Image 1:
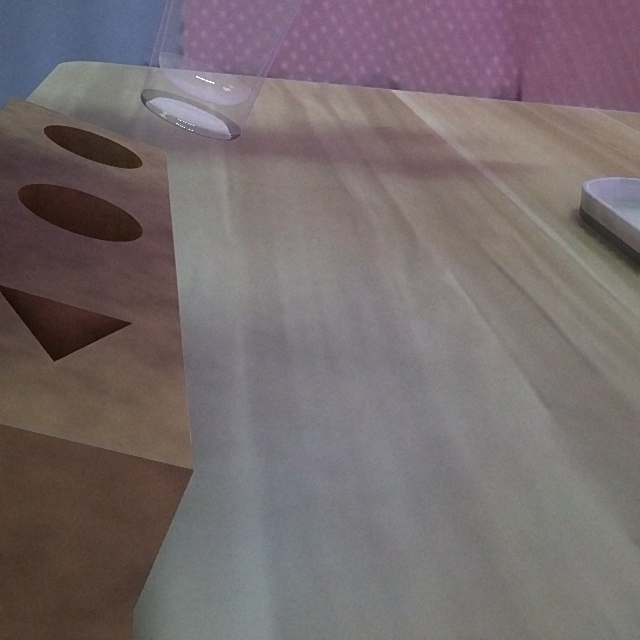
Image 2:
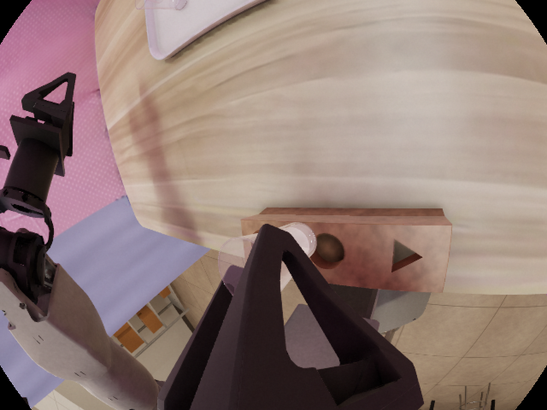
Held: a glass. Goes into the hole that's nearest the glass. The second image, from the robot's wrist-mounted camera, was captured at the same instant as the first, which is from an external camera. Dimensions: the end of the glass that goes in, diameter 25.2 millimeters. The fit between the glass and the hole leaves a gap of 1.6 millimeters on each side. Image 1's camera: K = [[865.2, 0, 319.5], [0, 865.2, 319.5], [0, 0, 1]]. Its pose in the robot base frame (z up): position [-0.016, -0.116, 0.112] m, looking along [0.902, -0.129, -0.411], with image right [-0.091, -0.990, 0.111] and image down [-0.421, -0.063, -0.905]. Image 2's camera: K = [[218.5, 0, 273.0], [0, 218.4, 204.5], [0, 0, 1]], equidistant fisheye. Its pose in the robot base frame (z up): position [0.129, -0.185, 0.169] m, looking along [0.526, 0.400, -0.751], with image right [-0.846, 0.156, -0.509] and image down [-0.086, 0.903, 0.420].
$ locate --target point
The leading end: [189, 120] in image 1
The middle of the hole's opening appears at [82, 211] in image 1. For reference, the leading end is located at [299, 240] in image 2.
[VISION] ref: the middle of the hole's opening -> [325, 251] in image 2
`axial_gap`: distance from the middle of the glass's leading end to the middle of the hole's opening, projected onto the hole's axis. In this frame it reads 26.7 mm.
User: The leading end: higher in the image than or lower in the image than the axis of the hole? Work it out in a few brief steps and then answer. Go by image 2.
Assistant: Leading end at [299, 240], hole at [325, 251]
Gap along the axis ≈ 26.7 mm
Pushed straight in, it lands at [315, 229]
Its miss has a component of 20.0 px up in the image
Scale that way ≈ 1.29 px/mm
Offset = 20.0 / 1.29 = 15.5 mm
So: Higher

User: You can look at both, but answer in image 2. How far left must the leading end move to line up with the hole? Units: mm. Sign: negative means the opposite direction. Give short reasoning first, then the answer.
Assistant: Leading end at [299, 240], hole at [325, 251]
Gap along the axis ≈ 26.7 mm
Pushed straight in, it lands at [315, 229]
Its miss has a component of 11.4 px left
Scale that way ≈ 1.28 px/mm
Offset = 11.4 / 1.28 = 8.9 mm
So: -8.9

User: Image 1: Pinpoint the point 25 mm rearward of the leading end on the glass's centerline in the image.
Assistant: [227, 14]

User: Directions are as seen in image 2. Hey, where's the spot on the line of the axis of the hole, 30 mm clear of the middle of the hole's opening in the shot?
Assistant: [309, 267]

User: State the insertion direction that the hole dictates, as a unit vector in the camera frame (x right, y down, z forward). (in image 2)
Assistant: [0.54, -0.14, 0.83]

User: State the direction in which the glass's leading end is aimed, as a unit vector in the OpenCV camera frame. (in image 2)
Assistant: [0.52, -0.14, 0.84]

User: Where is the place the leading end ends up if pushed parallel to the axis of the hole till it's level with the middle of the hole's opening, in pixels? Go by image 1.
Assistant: [151, 223]

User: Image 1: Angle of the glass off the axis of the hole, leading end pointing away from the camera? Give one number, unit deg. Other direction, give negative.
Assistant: 2
